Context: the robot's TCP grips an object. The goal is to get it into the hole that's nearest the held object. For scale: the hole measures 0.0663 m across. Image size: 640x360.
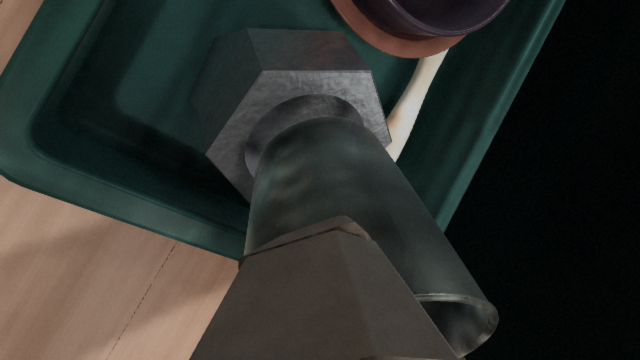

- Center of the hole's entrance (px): (306, 148)
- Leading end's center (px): (319, 165)
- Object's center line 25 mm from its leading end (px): (330, 210)
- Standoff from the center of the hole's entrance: 32.4 mm
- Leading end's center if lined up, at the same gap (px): (325, 192)
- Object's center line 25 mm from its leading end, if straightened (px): (337, 207)
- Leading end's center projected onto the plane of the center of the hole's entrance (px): (300, 121)
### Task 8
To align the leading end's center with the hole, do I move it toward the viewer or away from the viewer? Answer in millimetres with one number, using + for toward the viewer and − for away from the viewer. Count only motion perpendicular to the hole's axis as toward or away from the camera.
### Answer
-18.6
